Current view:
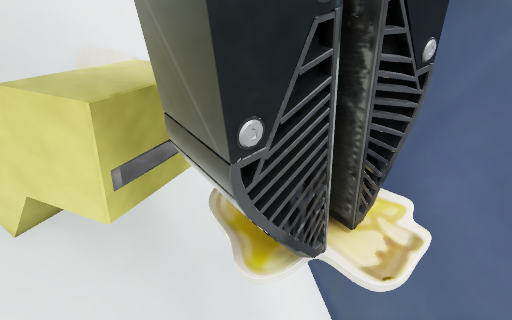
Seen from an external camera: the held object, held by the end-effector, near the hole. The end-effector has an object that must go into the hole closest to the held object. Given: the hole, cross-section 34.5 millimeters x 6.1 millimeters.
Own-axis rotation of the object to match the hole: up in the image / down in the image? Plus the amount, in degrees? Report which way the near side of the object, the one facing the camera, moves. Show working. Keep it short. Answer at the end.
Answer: Across its leading end, its midline runs from [205, 203] to [220, 182]
Matched to the hole, that would run from [204, 200] to [221, 184]
So it's rolled about 12° down in the image
So: 12° up
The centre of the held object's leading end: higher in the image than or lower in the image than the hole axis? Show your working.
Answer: Leading end at [213, 192], hole at [157, 155]
Gap along the axis ≈ 20.1 mm
Pushed straight in, it lands at [165, 179]
Its miss has a component of 21.2 px down in the image
Scale that way ≈ 2.82 px/mm
Offset = 21.2 / 2.82 = 7.5 mm
So: Lower
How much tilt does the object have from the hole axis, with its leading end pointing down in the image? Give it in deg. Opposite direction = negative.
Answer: +2
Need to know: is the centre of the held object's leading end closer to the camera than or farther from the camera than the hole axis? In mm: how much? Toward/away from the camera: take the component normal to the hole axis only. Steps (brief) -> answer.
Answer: Leading end at [213, 192], hole at [157, 155]
Gap along the axis ≈ 20.1 mm
Pushed straight in, it lands at [165, 179]
Its miss has a component of 13.5 px farther from the camera
Scale that way ≈ 1.67 px/mm
Offset = 13.5 / 1.67 = 8.1 mm
So: 8.1 mm farther
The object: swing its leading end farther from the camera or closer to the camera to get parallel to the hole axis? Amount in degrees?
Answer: 1° closer
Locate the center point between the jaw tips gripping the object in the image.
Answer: [304, 214]
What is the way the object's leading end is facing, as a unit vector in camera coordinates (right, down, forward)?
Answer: [-0.92, -0.16, 0.35]
